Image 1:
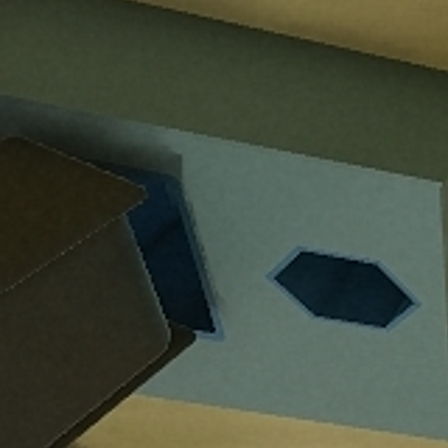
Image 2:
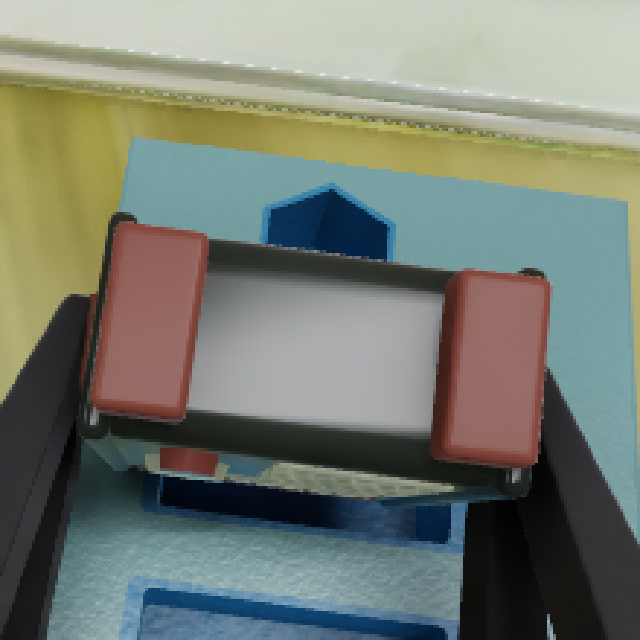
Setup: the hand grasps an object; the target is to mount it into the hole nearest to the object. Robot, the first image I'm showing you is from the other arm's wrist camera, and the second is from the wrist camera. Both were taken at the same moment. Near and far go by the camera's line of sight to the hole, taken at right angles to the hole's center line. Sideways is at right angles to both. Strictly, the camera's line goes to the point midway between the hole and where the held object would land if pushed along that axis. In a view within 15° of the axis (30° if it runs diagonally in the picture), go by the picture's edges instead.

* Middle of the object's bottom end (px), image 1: (122, 237)
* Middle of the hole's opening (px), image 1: (119, 251)
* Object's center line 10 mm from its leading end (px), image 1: (53, 284)
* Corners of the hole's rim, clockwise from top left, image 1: (3, 151), (171, 183), (217, 334), (73, 310)
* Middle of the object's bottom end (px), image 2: (261, 416)
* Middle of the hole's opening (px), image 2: (309, 450)
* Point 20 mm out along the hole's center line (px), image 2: (330, 412)
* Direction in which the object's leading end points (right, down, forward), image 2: [-0.01, 0.14, 0.99]
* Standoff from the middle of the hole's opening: 2.4 mm
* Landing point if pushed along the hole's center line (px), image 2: (259, 420)
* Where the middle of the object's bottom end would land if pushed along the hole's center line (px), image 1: (134, 227)
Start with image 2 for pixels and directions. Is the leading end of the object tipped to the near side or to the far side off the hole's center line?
Far side
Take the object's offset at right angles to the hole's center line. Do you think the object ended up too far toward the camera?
No
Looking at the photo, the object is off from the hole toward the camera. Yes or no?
No
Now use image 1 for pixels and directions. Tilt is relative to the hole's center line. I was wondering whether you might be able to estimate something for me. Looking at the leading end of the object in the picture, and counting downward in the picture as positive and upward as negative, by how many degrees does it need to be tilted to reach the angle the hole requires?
-9.6°
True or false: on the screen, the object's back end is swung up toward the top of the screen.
True
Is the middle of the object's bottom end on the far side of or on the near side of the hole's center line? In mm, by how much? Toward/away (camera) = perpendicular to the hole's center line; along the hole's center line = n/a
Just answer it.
Near side, 9.8 mm
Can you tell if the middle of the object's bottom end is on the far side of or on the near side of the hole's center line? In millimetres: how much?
Near side, 9.8 mm
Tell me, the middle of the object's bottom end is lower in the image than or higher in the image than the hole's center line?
Higher
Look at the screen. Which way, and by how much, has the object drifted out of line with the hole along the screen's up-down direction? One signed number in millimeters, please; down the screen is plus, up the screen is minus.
-1.5 mm
